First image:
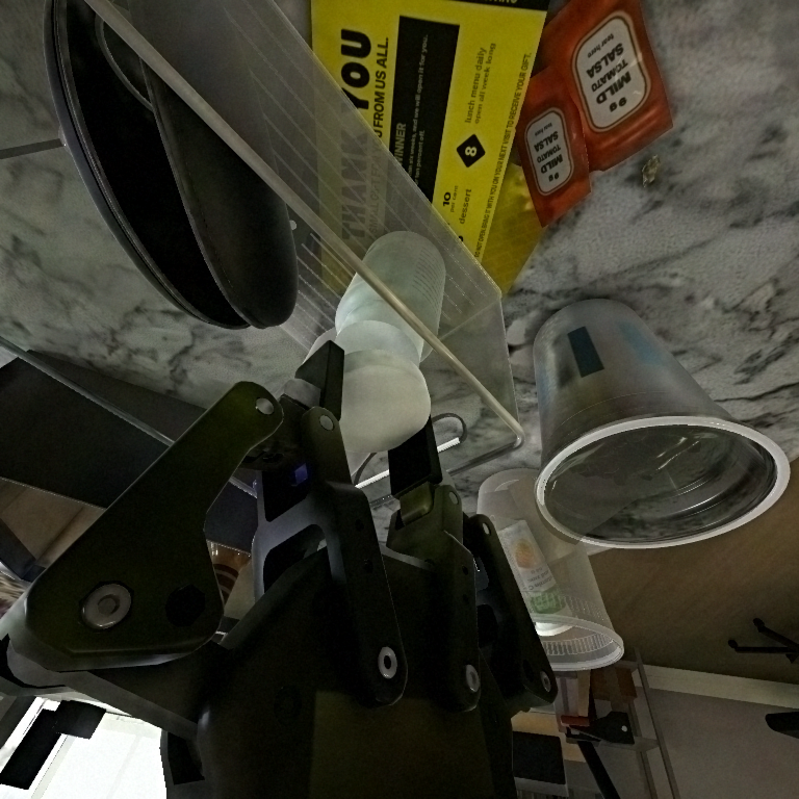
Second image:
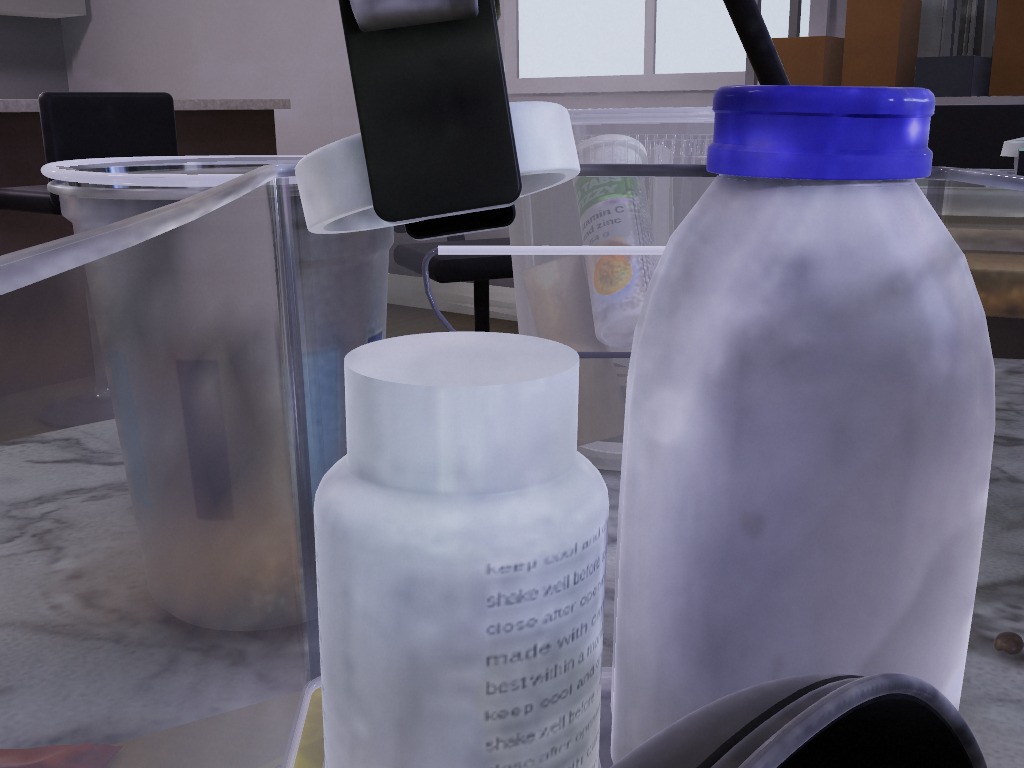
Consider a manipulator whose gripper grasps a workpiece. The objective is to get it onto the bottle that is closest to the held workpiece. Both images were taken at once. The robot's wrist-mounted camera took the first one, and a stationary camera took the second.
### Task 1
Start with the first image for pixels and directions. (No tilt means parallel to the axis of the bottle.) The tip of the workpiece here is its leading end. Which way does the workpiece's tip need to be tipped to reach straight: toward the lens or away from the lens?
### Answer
Toward the lens, by 4.6°.

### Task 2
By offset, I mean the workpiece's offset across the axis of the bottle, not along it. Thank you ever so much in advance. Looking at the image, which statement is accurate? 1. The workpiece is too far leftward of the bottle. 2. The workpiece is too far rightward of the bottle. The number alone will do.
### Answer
2

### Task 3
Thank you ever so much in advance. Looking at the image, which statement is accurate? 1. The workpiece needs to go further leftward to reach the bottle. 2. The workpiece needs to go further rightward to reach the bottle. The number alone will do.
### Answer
1

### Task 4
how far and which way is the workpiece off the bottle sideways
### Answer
2.4 mm right

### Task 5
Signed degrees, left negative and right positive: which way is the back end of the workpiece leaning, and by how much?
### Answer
+14.8°

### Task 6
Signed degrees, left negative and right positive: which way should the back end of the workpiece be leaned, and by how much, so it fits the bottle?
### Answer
-14.8°

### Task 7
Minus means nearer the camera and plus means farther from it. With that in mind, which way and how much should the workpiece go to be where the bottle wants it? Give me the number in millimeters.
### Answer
+1.2 mm

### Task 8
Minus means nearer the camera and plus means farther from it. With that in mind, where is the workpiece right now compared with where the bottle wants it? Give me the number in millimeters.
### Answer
-1.2 mm

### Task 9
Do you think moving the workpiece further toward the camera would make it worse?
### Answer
Yes
